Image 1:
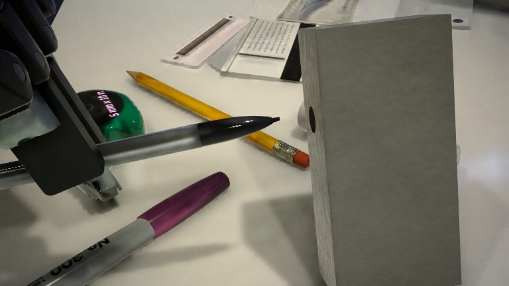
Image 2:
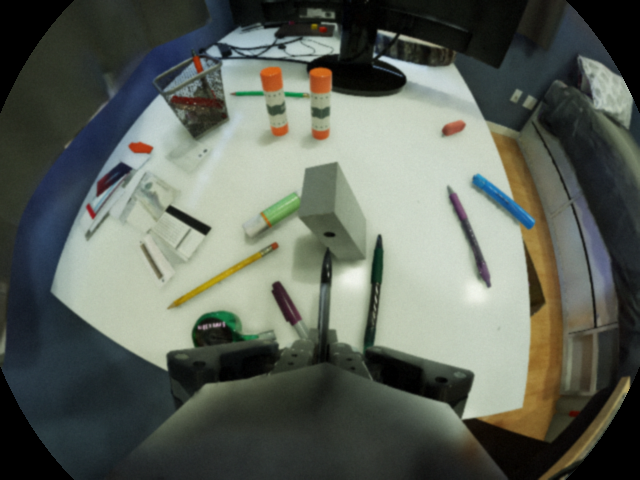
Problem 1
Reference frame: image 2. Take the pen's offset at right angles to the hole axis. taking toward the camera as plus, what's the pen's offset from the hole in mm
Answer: +2 mm
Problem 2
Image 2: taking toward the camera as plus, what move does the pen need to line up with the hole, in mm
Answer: -2 mm
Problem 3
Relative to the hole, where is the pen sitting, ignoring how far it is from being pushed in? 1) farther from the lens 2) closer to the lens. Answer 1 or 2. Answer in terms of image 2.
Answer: 2
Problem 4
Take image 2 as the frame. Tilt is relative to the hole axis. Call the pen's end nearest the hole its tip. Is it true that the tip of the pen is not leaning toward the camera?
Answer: No
